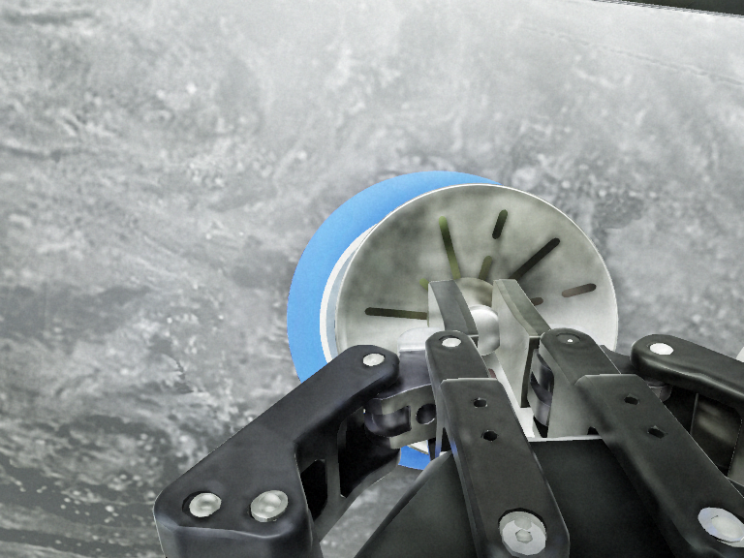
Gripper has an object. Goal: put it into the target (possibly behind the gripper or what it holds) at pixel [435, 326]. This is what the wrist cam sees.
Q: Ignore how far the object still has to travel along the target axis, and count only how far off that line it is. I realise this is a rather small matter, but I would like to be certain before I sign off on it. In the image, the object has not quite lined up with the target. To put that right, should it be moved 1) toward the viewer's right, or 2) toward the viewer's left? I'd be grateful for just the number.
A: 2
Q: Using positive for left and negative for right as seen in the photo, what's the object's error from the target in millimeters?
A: -10 mm
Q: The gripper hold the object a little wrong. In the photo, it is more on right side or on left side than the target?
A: Right side
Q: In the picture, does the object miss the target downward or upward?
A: It misses upward in the picture.
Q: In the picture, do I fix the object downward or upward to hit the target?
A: Fix it downward in the picture.
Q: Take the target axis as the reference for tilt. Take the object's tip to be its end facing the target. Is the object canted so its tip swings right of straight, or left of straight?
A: Left
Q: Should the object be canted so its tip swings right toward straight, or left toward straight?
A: Right
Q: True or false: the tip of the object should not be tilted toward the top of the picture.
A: False
